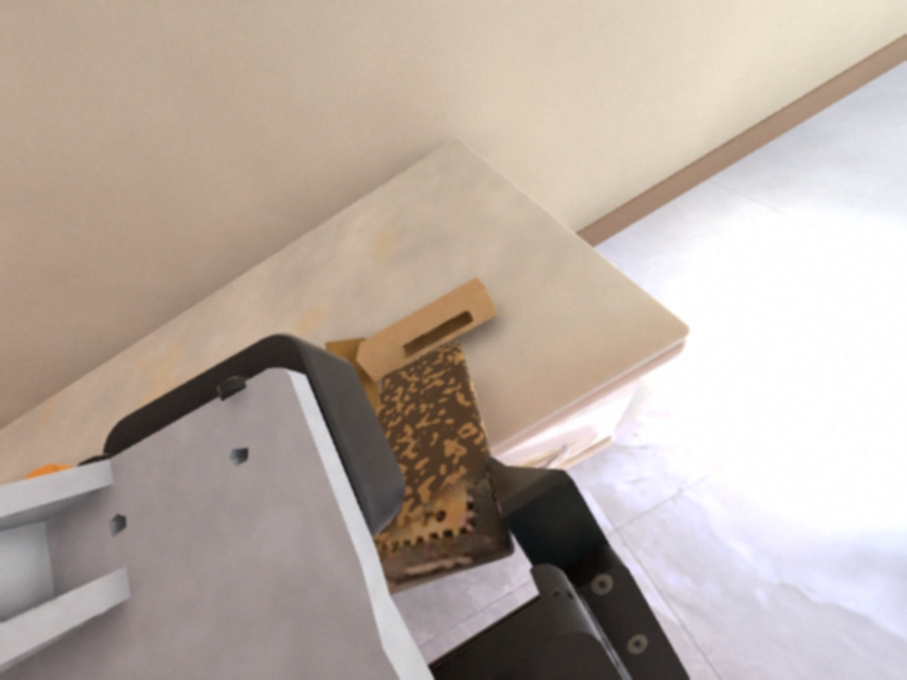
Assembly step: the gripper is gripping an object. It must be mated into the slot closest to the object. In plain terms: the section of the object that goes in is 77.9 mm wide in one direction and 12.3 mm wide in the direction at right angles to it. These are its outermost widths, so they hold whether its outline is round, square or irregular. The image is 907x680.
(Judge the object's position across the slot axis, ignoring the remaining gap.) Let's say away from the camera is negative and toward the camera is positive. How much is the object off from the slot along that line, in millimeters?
-8.7 mm
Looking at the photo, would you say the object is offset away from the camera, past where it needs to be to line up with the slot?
Yes
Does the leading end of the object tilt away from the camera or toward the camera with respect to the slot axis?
toward
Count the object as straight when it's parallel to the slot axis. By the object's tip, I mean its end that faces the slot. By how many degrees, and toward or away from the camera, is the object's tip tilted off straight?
6 degrees, toward the camera.
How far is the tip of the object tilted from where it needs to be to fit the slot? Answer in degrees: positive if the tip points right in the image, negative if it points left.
+4°
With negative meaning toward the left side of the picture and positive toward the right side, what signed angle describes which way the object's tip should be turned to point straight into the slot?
-4°
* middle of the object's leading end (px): [421, 361]
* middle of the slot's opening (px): [435, 335]
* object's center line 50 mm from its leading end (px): [423, 402]
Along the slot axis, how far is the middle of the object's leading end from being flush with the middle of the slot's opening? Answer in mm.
Unclear at this size: about 4 to 33 mm. A closer look would settle it.
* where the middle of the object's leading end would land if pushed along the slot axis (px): [419, 346]
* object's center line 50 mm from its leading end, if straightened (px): [426, 396]
